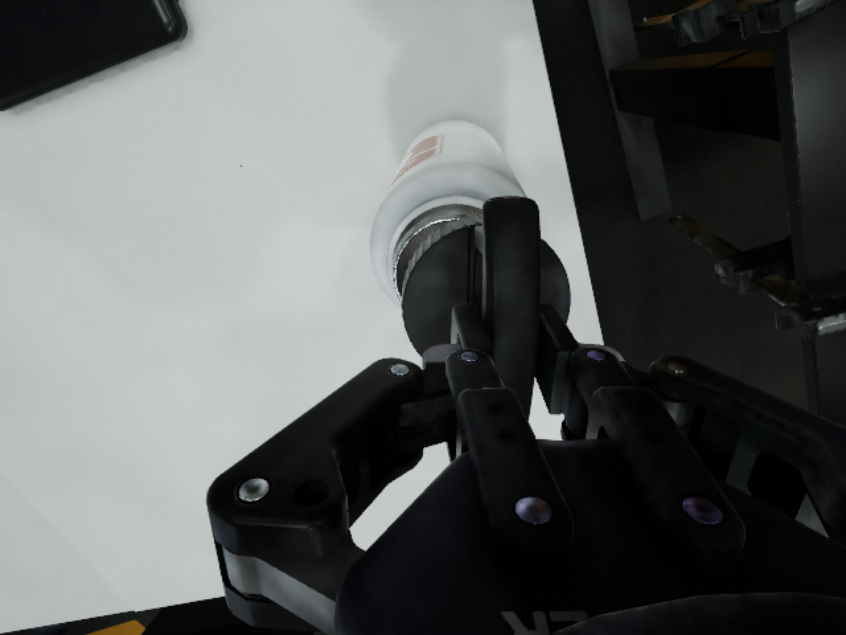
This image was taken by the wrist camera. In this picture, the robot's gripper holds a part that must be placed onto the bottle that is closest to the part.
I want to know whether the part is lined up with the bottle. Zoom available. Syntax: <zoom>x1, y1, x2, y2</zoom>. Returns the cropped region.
<zoom>310, 100, 630, 420</zoom>
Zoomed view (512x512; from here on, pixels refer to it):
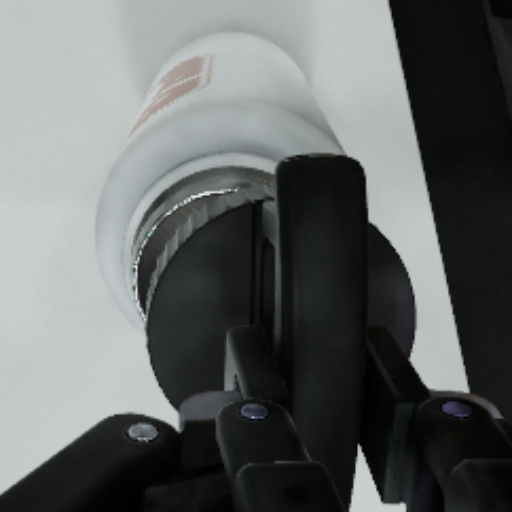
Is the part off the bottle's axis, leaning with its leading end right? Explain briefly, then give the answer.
Leading end at (269, 306)
50 mm back along its center line: (303, 376)
If it were straight, that would be at (279, 400)
The difference has a component of 25.2 px right
At about 4.58 px/mm, that's 25.2 / 4.58 = 5.5 mm
Its back end leans asin(5.5 / 50) = 6° that way, so its leading end points left
Answer: No
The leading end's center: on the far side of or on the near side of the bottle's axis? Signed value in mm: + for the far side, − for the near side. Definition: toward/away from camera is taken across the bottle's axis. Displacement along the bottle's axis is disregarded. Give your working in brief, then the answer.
Leading end at (269, 306), bottle at (230, 284)
Gap along the axis ≈ 9.2 mm
Pushed straight on, it lands at (267, 293)
Its miss has a component of 10.6 px to the far side
Scale that way ≈ 3.21 px/mm
Offset = 10.6 / 3.21 = 3.3 mm
Answer: 3.3
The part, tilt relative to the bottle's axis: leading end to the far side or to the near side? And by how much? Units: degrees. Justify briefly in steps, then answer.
Leading end at (269, 306)
50 mm back along its center line: (303, 376)
If it were straight, that would be at (279, 400)
The difference has a component of 21.6 px to the near side
At about 3.93 px/mm, that's 21.6 / 3.93 = 5.5 mm
Its back end leans asin(5.5 / 50) = 6° that way, so its leading end points to the far side
Answer: 6° to the far side
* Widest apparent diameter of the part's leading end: 246 px
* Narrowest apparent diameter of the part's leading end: 230 px
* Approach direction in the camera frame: [0.06, -0.46, 0.88]
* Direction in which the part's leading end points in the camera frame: [-0.04, -0.35, 0.93]
